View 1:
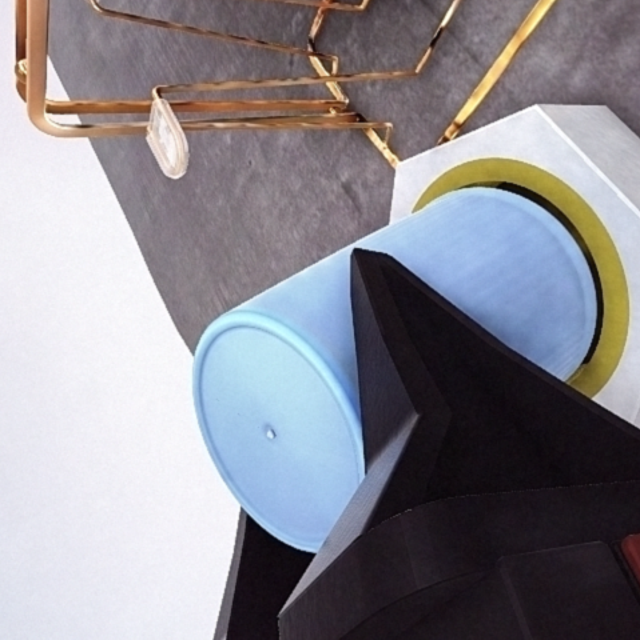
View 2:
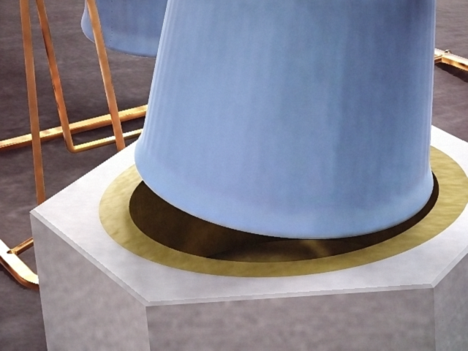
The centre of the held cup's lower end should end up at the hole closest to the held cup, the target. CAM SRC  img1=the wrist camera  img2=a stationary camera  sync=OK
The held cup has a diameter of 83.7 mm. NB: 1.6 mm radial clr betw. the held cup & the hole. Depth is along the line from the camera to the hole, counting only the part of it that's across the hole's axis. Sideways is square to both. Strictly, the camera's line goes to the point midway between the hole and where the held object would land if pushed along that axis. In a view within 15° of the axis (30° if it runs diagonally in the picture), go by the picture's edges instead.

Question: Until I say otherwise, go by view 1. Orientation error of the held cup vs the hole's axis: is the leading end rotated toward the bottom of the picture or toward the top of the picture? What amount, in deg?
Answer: 5° up

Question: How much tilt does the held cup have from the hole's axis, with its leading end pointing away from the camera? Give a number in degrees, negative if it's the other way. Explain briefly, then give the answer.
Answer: If it were straight, the held cup would be seen about 39° from end-on
It's seen about 31° from end-on
Its rear end leans 39 - 31 = 8° nearer to the camera, so its leading end points further from the camera
Answer: 8

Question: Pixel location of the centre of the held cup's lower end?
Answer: (484, 296)

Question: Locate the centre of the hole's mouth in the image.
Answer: (494, 291)

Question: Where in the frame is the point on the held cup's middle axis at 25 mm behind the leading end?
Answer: (452, 316)

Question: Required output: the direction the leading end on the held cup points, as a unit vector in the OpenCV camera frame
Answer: [0.56, -0.22, 0.80]

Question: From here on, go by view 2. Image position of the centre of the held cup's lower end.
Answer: (283, 167)

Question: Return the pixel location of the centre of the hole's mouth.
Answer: (283, 193)

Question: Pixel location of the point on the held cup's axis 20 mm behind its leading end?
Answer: (291, 102)

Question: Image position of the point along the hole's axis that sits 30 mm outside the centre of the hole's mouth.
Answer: (276, 93)

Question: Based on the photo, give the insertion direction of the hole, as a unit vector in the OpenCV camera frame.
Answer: [0.07, 0.92, 0.40]

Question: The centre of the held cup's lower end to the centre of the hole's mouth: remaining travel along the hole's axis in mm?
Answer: 7.8 mm

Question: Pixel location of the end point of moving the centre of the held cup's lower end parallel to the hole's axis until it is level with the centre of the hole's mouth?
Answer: (285, 193)

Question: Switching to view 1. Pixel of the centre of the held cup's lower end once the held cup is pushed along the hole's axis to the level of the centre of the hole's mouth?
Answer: (495, 291)

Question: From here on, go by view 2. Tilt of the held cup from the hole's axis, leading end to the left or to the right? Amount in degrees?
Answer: 10° left

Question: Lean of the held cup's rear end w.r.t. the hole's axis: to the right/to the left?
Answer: Right
